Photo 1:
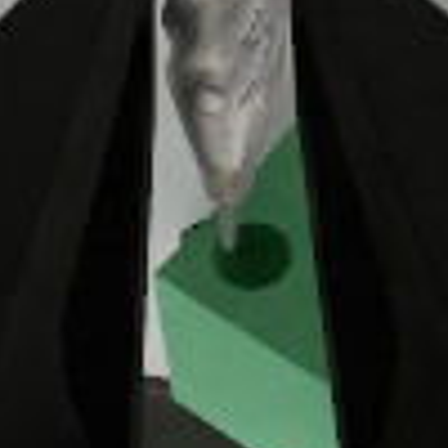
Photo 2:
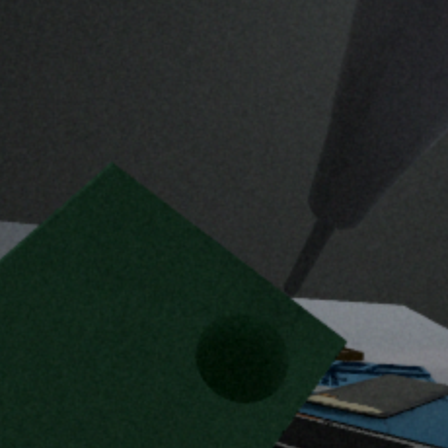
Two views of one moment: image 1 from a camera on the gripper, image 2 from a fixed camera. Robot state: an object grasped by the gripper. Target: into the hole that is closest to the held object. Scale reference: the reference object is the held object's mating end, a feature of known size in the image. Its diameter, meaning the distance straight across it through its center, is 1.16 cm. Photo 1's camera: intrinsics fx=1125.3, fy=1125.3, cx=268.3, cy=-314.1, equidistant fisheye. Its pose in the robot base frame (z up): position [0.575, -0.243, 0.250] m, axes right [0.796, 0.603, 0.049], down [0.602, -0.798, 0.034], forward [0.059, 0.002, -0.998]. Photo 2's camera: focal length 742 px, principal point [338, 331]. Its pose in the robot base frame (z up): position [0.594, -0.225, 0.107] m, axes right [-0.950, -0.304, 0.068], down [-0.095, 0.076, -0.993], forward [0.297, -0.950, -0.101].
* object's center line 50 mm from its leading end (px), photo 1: [223, 47]
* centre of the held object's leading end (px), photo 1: [228, 243]
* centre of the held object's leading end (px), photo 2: [290, 288]
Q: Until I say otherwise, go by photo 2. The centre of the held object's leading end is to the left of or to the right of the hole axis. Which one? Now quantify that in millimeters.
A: right, 2.9 mm
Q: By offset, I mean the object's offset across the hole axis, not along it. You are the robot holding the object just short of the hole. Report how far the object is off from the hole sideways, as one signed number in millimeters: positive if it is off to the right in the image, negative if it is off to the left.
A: +2.9 mm
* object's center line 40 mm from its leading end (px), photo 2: [428, 37]
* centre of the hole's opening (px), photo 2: [243, 357]
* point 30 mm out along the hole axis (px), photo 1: [250, 150]
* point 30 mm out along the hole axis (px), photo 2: [312, 249]
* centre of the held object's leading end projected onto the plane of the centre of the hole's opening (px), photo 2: [266, 326]
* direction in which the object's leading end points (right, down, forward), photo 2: [-0.32, 0.45, 0.83]
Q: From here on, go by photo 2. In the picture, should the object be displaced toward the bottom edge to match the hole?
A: Yes
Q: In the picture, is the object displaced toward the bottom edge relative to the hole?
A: No
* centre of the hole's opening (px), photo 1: [252, 255]
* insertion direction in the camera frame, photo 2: [-0.34, 0.39, 0.86]
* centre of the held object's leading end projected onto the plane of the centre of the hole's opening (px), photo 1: [230, 280]
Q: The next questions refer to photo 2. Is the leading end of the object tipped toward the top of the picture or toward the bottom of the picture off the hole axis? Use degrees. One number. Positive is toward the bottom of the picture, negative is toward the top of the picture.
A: +4
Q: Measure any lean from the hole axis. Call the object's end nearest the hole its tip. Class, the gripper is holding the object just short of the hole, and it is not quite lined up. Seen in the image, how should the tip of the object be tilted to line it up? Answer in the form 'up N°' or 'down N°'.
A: up 4°
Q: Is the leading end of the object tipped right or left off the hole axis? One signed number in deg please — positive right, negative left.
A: +1
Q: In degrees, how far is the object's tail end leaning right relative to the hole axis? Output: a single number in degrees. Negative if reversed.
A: -1
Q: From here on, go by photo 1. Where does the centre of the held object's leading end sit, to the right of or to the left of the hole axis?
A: left
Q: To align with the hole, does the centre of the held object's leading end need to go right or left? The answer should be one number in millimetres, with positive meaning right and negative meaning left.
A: +3.5
